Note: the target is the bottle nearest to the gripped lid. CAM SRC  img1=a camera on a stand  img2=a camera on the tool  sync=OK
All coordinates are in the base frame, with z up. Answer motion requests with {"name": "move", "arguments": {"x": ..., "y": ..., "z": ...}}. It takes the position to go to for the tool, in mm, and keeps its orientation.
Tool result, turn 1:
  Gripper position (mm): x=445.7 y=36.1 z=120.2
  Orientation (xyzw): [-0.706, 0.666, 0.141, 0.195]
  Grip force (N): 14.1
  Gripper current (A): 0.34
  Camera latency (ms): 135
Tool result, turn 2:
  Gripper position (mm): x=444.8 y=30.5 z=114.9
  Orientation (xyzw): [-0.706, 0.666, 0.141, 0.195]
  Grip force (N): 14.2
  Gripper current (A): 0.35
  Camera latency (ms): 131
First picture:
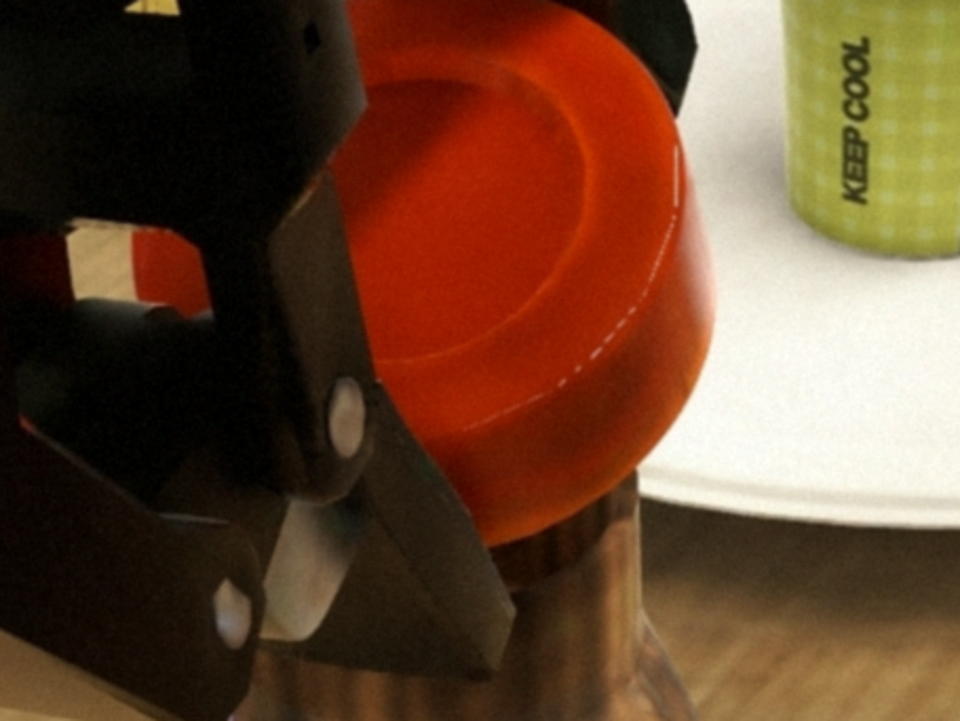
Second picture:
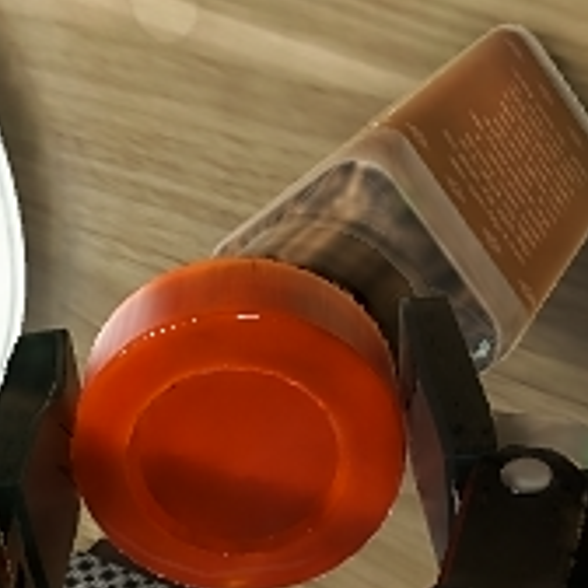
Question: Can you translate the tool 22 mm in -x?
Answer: {"name": "move", "arguments": {"x": 422.8, "y": 30.5, "z": 114.9}}

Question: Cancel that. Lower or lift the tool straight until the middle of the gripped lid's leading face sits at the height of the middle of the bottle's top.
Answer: {"name": "move", "arguments": {"x": 444.8, "y": 30.5, "z": 97.2}}

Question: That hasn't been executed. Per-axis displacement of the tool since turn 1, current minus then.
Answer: x=-0.9 y=-5.6 z=-5.3
